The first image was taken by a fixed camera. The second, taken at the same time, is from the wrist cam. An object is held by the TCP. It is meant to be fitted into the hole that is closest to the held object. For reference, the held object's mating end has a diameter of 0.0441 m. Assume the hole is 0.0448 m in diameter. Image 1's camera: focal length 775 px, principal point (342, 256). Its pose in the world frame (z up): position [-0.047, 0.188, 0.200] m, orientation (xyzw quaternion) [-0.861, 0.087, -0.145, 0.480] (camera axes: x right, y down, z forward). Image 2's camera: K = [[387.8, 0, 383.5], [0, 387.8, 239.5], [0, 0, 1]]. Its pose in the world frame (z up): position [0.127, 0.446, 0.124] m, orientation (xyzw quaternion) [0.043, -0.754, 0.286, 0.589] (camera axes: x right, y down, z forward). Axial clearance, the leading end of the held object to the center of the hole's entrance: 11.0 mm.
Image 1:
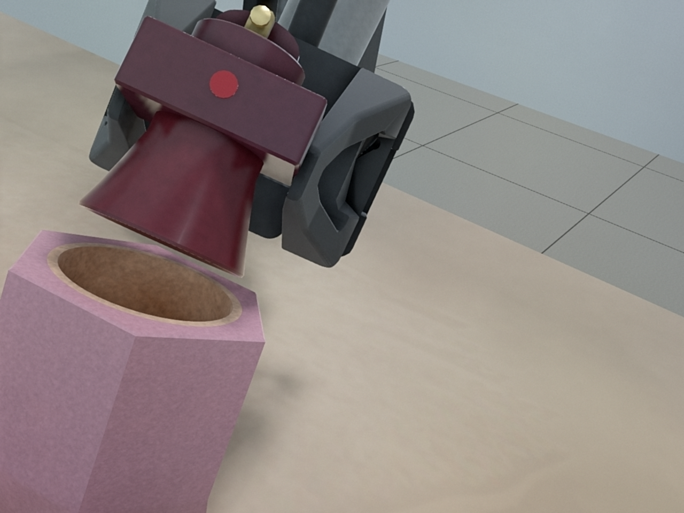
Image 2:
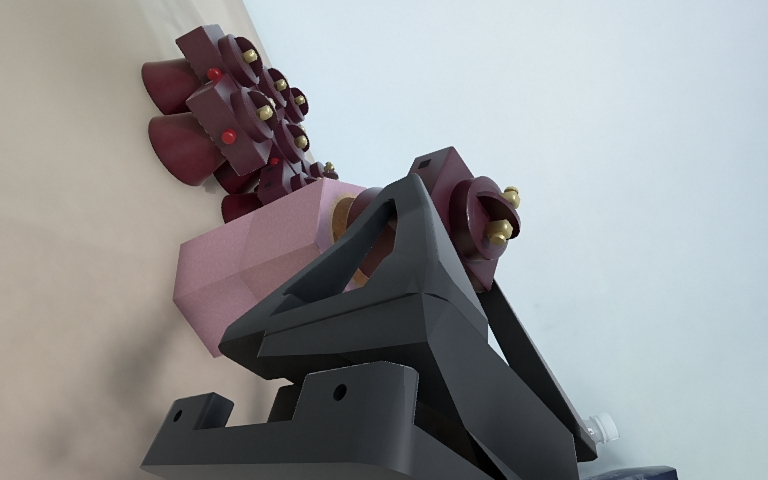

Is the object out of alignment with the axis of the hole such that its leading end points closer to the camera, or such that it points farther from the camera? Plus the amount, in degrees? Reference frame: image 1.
closer, 17°
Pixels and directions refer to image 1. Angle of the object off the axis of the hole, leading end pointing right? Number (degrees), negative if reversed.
-7
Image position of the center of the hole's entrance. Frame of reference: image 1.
(148, 281)
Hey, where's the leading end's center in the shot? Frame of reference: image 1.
(161, 242)
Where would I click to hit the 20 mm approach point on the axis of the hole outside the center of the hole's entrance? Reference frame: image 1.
(171, 208)
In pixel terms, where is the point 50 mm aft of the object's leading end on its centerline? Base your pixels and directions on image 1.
(244, 66)
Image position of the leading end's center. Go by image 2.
(382, 235)
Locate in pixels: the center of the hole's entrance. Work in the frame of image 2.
(363, 242)
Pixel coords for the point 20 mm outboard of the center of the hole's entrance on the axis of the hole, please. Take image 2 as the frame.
(399, 229)
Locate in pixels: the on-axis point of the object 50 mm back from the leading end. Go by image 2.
(479, 219)
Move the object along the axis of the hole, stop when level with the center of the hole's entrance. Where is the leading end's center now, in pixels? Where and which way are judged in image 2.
(362, 242)
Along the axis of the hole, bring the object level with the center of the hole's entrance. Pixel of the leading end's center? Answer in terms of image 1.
(149, 282)
